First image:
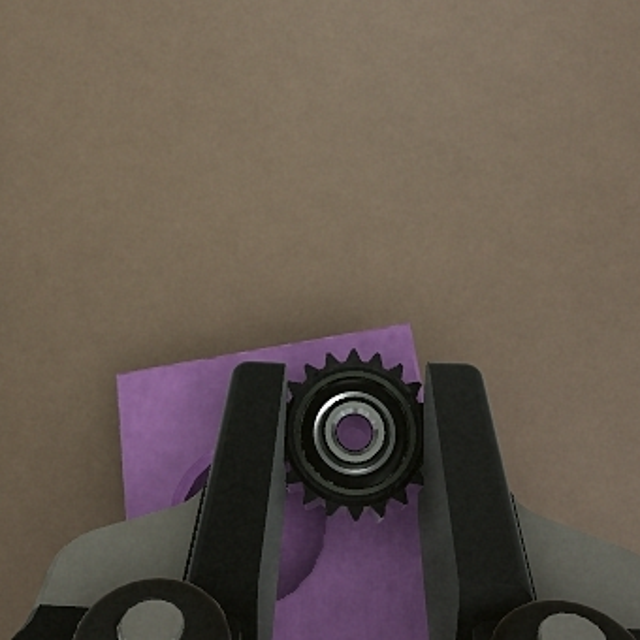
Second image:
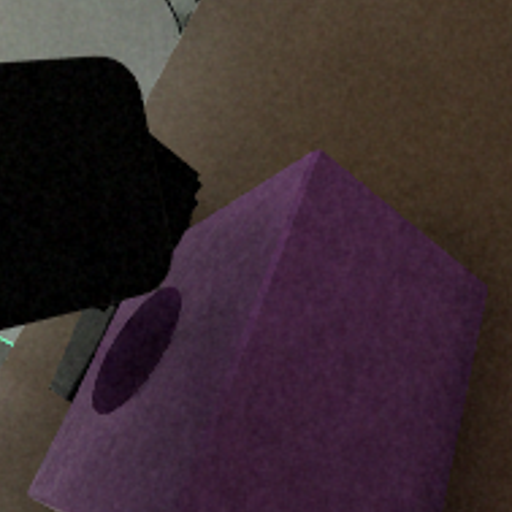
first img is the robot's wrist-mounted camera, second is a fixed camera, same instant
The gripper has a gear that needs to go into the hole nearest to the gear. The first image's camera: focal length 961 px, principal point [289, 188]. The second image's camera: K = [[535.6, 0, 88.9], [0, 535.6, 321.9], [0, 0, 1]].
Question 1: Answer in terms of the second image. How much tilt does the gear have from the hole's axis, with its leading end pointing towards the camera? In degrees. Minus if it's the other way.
-5
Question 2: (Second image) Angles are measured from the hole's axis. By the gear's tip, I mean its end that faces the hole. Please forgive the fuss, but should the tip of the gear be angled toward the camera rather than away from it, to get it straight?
Yes
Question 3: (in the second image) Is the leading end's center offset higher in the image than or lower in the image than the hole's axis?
Higher
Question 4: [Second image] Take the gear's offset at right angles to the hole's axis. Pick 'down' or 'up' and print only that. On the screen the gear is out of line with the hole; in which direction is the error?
up
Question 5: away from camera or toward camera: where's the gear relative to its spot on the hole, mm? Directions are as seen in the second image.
toward camera, 12.2 mm
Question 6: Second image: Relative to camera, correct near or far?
Far
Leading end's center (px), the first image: [352, 445]
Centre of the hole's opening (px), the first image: [246, 521]
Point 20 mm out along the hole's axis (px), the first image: [218, 507]
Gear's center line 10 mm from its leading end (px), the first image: [354, 432]
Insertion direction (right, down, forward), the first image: [0.12, 0.40, 0.91]
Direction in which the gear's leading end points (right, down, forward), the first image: [0.04, 0.39, 0.92]
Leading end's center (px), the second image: [148, 244]
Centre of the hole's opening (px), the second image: [134, 348]
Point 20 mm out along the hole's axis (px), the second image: [19, 276]
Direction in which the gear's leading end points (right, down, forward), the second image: [0.80, 0.51, 0.32]
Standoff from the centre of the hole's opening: 10.2 mm
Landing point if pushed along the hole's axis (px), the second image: [212, 289]
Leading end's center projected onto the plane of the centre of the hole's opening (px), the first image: [357, 456]
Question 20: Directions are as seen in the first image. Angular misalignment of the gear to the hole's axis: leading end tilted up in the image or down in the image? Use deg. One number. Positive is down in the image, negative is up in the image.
-1
